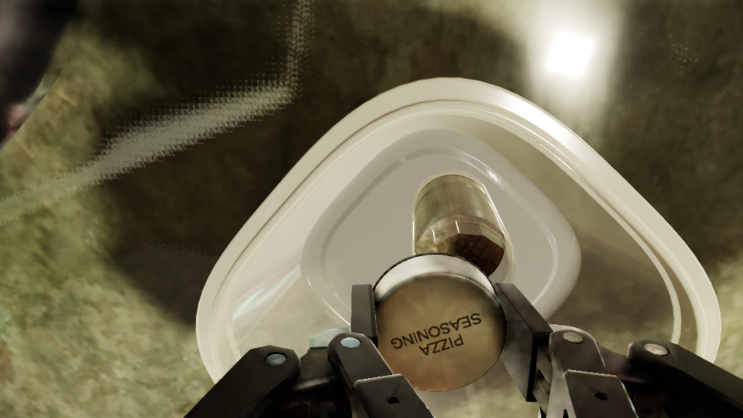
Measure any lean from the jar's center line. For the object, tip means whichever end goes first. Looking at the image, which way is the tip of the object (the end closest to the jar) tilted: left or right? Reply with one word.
left

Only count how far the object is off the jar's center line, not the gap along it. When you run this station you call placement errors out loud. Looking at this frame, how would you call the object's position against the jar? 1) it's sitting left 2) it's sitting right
1

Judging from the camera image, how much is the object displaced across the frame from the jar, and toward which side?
13.4 mm toward the left
